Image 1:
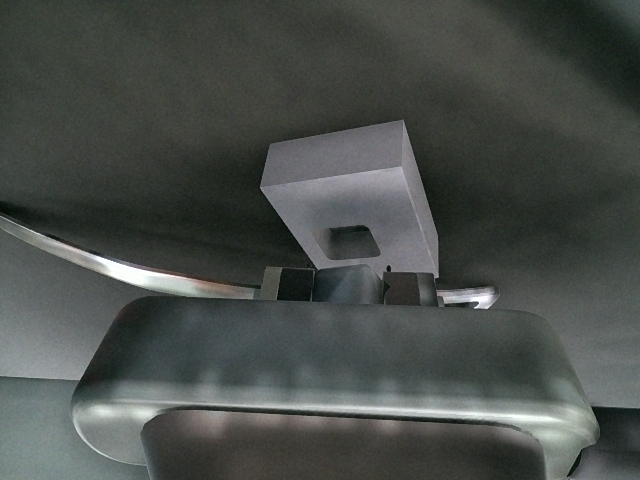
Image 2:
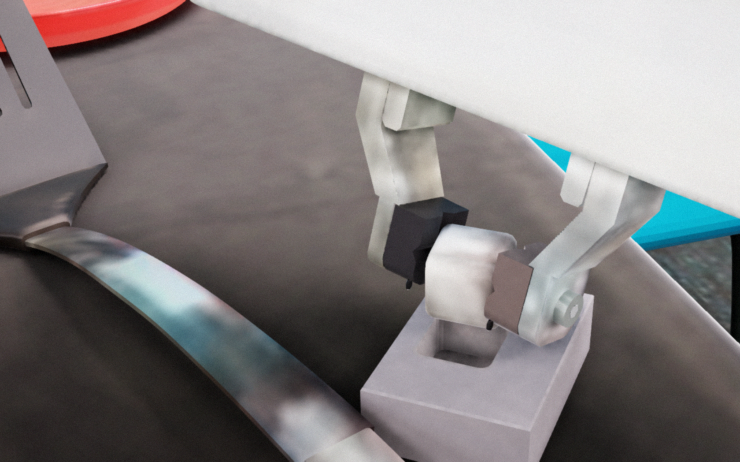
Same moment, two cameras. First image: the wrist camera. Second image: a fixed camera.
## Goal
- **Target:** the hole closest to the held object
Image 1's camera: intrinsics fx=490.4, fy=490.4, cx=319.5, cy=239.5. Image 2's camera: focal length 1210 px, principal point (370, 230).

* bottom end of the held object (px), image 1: (350, 274)
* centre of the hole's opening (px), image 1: (346, 243)
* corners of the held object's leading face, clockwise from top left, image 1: (313, 266), (368, 259), (386, 281), (334, 287)
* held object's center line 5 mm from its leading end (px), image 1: (349, 289)
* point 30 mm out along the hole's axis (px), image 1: (337, 331)
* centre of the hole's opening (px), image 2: (462, 340)
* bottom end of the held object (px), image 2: (470, 306)
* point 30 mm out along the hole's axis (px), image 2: (465, 233)
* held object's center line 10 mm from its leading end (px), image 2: (471, 273)
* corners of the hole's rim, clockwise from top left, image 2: (439, 312), (511, 327), (487, 370), (412, 353)
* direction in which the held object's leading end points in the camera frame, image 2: [0.03, 0.82, 0.57]
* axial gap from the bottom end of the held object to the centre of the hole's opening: 11 mm
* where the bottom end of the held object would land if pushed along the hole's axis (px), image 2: (469, 343)
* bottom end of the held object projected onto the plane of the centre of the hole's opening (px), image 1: (353, 244)
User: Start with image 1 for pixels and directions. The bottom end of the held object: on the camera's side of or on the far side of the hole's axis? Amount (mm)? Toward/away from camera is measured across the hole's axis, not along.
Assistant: 0 mm
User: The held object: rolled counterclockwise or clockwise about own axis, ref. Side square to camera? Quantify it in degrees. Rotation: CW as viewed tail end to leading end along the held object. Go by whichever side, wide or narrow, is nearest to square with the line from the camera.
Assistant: 22° counterclockwise
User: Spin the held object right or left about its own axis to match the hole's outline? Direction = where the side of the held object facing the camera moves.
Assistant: right
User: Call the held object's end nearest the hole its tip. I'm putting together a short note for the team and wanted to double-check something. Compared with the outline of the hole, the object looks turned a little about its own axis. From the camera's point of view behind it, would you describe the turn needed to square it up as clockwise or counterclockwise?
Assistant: Clockwise
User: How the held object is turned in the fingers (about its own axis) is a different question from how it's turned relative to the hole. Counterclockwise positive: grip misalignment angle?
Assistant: +22°
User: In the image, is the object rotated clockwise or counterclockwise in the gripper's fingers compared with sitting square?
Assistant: counterclockwise
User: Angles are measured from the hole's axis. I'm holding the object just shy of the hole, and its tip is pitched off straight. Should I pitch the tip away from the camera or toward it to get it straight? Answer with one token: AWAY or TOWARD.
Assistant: AWAY
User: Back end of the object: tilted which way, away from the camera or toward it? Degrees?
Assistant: Away from the camera, 4°
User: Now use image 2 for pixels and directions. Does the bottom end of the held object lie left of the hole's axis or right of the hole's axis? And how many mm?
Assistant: 2 mm right
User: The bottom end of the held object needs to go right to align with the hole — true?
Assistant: no
